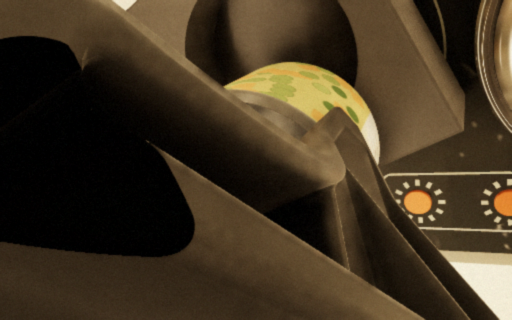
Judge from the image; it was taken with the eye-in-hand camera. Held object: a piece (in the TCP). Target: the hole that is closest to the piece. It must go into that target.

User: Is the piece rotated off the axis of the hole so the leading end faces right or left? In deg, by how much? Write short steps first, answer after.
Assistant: Leading end at [293, 146]
10 mm back along its center line: [286, 155]
If it were straight, that would be at [284, 157]
The difference has a component of 1.1 px right
At about 2.68 px/mm, that's 1.1 / 2.68 = 0.4 mm
Its back end leans asin(0.4 / 10) = 2° that way, so its leading end points left
Answer: Left, 2°

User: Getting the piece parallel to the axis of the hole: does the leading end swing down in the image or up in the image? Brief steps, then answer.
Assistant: Leading end at [293, 146]
10 mm back along its center line: [286, 155]
If it were straight, that would be at [284, 157]
The difference has a component of 2.2 px up in the image
At about 2.51 px/mm, that's 2.2 / 2.51 = 0.9 mm
Its back end leans asin(0.9 / 10) = 5° that way, so its leading end points down in the image
Answer: Up

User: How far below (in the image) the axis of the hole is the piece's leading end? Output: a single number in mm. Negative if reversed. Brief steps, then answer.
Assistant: Leading end at [293, 146], hole at [265, 61]
Gap along the axis ≈ 3.6 mm
Pushed straight in, it lands at [296, 143]
Its miss has a component of 77.3 px down in the image
Scale that way ≈ 2.54 px/mm
Offset = 77.3 / 2.54 = 30.4 mm
Answer: +30.4
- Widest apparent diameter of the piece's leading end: 168 px
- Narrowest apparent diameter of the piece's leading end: 153 px
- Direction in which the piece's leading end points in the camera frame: [0.34, -0.33, 0.88]
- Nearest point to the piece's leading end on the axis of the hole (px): [261, 63]
